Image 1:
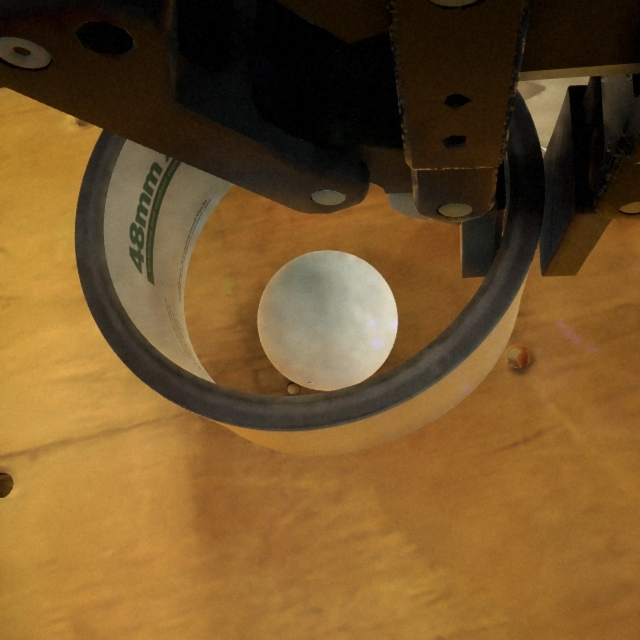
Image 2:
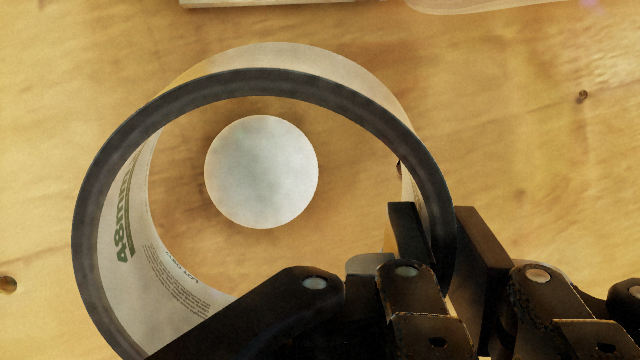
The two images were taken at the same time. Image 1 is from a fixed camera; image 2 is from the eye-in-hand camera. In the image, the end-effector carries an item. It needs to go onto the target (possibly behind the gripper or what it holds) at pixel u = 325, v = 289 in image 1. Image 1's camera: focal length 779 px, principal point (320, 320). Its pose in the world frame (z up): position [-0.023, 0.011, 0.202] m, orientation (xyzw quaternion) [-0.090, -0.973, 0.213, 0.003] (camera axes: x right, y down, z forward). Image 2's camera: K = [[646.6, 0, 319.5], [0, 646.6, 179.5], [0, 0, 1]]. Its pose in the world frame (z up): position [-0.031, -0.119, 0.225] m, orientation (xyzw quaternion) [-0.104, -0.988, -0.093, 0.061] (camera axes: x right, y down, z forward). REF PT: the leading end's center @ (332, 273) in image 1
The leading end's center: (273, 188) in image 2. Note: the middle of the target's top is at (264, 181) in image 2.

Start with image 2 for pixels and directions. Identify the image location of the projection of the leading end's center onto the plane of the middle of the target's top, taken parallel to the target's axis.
(271, 182)

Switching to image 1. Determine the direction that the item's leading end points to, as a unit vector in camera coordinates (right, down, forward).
[0.17, 0.27, 0.95]

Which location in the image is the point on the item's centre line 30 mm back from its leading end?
(310, 227)

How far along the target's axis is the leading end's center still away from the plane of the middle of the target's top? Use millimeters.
9.9 mm

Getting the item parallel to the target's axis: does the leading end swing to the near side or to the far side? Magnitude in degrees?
Near side, 8°

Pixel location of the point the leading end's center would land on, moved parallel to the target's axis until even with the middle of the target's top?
(333, 291)

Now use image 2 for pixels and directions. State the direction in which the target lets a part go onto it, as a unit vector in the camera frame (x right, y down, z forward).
[-0.14, -0.17, 0.98]

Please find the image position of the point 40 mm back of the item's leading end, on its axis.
(262, 240)

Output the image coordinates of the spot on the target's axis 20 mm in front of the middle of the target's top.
(268, 193)

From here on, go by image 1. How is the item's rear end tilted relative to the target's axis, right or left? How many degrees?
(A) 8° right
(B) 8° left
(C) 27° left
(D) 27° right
B

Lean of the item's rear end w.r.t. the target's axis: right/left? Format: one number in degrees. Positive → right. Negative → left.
-8

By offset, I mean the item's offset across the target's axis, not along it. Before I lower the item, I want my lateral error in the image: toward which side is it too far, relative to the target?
The right.

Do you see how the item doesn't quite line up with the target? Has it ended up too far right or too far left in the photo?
It's ended up too far right.

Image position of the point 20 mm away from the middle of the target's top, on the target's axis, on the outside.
(323, 252)
